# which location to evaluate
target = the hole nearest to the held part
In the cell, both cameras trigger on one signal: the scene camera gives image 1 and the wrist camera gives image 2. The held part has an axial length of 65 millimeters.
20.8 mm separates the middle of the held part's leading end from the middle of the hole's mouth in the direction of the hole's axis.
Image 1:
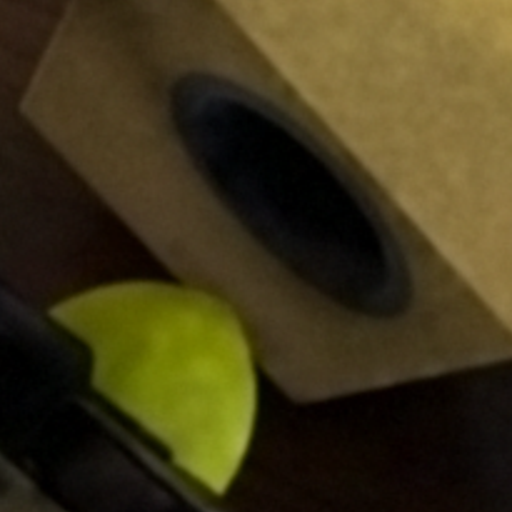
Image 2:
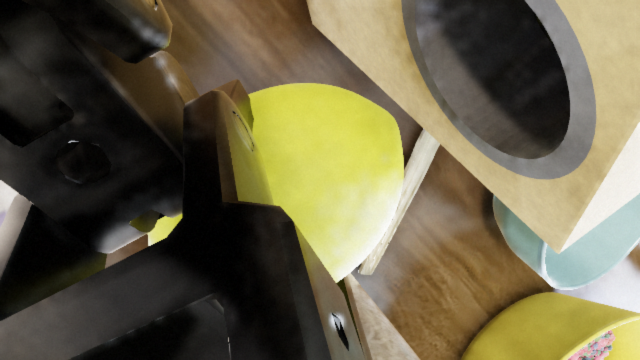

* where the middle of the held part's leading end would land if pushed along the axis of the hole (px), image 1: [303, 232]
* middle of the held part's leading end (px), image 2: [394, 120]
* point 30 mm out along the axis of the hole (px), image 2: [372, 137]
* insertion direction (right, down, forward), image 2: [0.83, -0.54, 0.14]
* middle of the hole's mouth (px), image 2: [480, 67]
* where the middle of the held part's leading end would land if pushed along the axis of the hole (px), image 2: [463, 75]
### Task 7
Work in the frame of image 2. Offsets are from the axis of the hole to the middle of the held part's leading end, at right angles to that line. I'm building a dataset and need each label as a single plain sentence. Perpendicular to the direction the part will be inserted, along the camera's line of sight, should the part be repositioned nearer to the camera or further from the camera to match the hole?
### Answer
It should be repositioned nearer to the camera.
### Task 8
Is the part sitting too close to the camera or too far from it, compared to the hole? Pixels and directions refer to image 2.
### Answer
Too far
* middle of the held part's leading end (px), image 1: [227, 307]
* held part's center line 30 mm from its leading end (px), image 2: [287, 189]
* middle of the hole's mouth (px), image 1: [287, 200]
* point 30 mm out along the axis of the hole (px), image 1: [174, 310]
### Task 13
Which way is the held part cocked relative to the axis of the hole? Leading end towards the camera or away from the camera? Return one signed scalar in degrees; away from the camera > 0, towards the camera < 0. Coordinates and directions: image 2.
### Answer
-1
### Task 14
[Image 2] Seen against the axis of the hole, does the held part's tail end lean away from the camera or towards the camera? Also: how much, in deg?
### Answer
away, 1°
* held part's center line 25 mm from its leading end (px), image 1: [133, 402]
